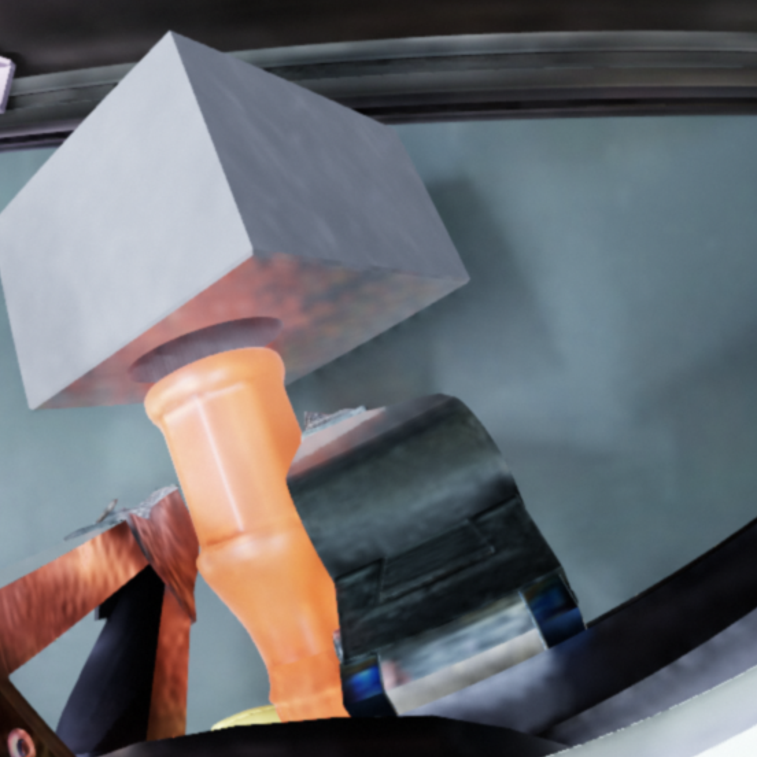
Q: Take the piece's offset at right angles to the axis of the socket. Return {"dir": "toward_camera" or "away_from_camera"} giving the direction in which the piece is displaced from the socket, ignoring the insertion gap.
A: {"dir": "away_from_camera"}

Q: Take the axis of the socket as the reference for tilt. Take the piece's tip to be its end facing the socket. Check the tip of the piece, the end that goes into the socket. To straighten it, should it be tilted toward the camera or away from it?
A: Toward the camera

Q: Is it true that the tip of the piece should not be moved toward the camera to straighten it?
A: No

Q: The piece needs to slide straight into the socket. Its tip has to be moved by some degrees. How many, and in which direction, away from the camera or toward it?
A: 3 degrees, toward the camera.
